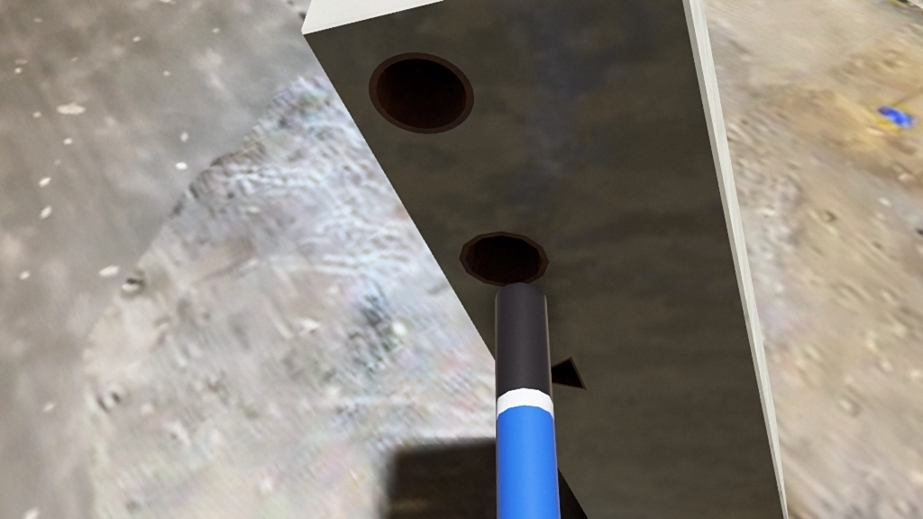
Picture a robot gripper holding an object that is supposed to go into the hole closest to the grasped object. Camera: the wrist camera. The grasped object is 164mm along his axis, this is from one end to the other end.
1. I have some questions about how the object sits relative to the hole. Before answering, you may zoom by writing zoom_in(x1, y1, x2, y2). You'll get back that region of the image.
zoom_in(290, 170, 600, 480)
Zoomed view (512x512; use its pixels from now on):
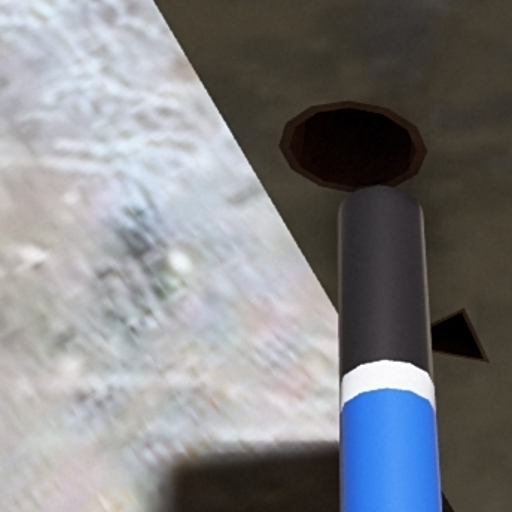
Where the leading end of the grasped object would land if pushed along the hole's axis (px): (381, 176)
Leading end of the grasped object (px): (379, 201)
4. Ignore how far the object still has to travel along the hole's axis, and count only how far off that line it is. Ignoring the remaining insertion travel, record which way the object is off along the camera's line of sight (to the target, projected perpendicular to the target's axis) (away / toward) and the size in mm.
Away, 4 mm
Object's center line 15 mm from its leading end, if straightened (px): (367, 346)
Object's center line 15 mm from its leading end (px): (384, 337)
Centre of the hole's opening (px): (352, 148)
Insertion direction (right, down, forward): [0.11, -0.78, 0.61]
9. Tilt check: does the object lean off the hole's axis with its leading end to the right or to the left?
Left
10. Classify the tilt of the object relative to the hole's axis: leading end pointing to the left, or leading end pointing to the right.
Left
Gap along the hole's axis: 3 mm
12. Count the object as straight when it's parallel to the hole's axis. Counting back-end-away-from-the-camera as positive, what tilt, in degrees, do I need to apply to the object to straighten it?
5.8 degrees
